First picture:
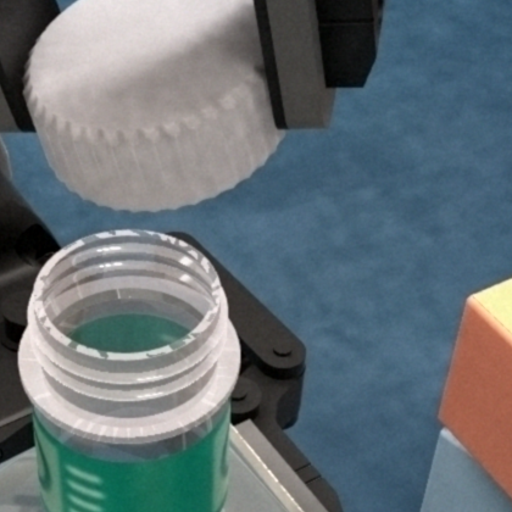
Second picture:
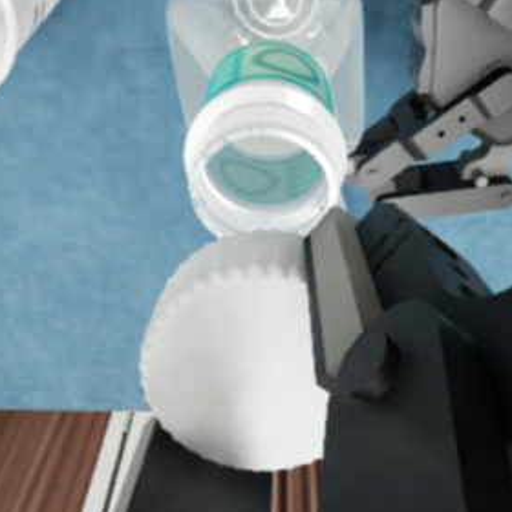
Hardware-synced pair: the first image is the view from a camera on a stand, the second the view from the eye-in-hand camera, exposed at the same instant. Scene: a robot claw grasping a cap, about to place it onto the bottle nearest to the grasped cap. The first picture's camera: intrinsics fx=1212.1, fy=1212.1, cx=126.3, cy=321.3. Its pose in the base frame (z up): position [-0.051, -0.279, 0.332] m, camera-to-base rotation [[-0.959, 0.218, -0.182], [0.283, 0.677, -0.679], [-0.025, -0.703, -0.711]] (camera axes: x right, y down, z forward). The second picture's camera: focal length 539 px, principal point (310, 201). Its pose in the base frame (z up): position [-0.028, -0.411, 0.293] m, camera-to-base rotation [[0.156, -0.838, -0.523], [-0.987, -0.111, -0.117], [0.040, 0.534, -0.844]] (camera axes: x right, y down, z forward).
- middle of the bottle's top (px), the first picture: (127, 291)
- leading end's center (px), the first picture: (167, 120)
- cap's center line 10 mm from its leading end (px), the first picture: (152, 67)
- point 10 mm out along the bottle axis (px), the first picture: (125, 244)
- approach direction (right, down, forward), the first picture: [0.02, 0.70, 0.71]
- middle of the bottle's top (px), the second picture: (264, 194)
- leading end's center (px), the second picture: (267, 327)
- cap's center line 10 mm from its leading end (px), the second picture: (265, 363)
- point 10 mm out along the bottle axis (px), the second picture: (262, 221)
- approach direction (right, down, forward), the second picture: [-0.04, -0.53, 0.84]
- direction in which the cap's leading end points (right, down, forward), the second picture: [-0.04, -0.33, 0.94]
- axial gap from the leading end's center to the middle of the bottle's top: 30 mm
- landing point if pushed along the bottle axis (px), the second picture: (271, 225)
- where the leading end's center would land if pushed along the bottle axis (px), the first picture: (167, 271)
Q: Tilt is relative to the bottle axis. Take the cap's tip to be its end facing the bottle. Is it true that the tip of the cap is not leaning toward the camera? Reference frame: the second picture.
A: Yes
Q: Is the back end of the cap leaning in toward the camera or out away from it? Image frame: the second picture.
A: toward
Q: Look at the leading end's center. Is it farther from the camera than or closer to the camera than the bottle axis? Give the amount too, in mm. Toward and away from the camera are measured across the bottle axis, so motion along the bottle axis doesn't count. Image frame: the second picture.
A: 8 mm farther
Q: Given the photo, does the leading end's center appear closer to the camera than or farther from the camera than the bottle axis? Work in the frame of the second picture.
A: farther
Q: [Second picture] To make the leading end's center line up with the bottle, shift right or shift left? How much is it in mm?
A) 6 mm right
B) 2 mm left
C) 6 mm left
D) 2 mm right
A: B
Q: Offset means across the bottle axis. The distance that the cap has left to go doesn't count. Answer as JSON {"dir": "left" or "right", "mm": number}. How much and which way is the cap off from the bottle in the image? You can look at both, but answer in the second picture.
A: {"dir": "right", "mm": 2}
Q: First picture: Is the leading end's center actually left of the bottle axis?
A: no
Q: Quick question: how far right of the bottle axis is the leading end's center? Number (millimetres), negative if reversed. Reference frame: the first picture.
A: 7
